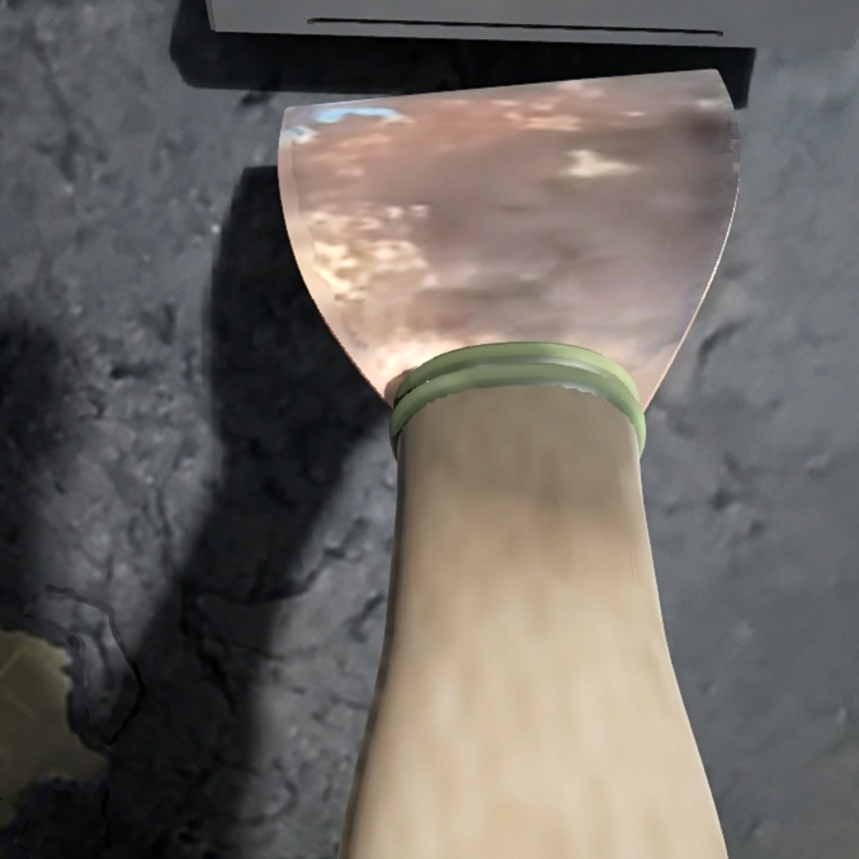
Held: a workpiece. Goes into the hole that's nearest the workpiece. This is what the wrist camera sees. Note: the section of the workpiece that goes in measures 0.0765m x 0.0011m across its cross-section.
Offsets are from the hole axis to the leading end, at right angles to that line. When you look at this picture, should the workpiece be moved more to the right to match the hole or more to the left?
right
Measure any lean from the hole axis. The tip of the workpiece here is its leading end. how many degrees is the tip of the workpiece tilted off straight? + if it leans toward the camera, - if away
-22°
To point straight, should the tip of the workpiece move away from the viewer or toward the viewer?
toward
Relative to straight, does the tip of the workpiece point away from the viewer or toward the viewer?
away
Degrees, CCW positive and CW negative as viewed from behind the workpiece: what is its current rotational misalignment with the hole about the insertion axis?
8°
